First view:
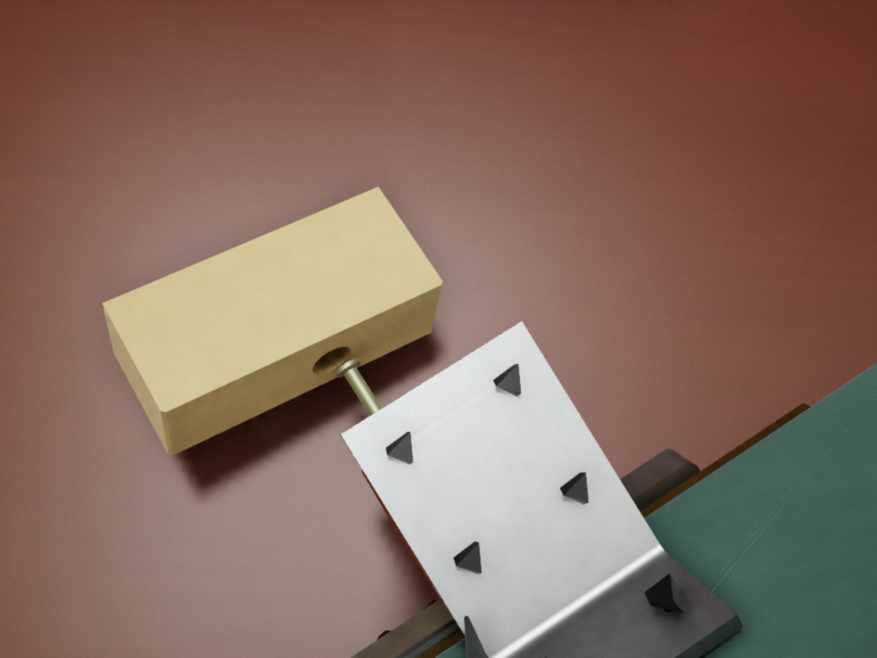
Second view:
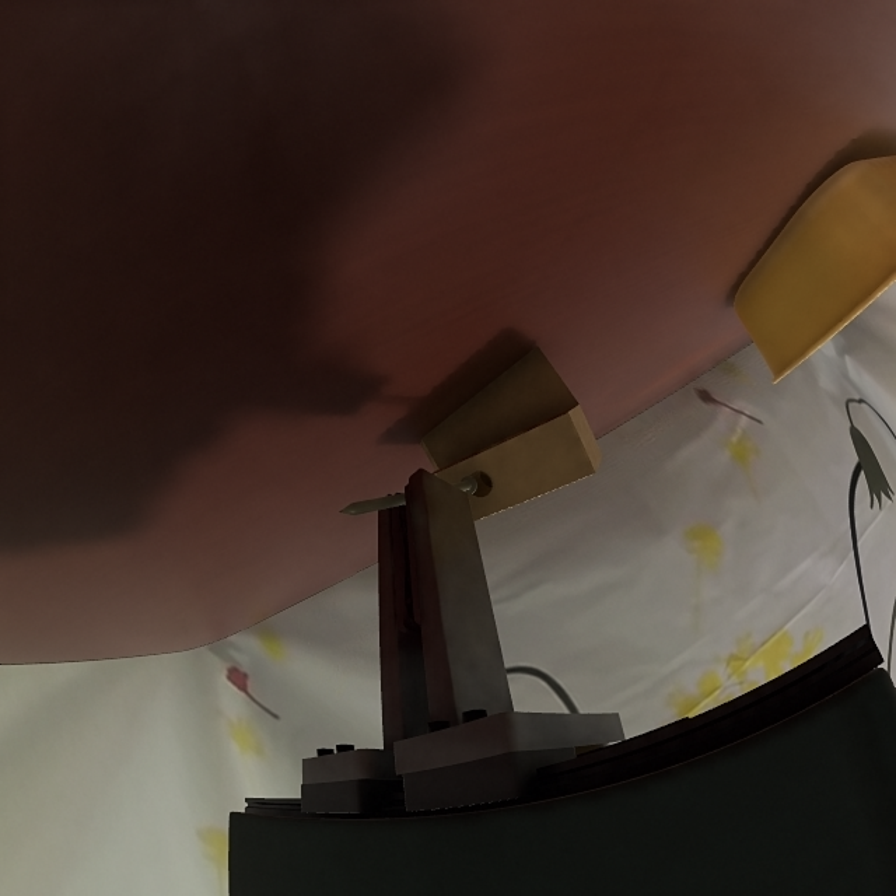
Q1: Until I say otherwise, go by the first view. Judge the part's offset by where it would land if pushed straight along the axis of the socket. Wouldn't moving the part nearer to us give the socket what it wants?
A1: Yes
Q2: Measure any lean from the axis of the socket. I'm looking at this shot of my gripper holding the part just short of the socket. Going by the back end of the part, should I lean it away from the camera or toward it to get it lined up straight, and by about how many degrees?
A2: Toward the camera, 11°
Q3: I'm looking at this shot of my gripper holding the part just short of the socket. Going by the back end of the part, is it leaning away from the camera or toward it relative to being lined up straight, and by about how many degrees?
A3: Away from the camera, 11°
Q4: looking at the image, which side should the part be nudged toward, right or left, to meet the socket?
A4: left
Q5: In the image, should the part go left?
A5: Yes
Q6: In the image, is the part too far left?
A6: No
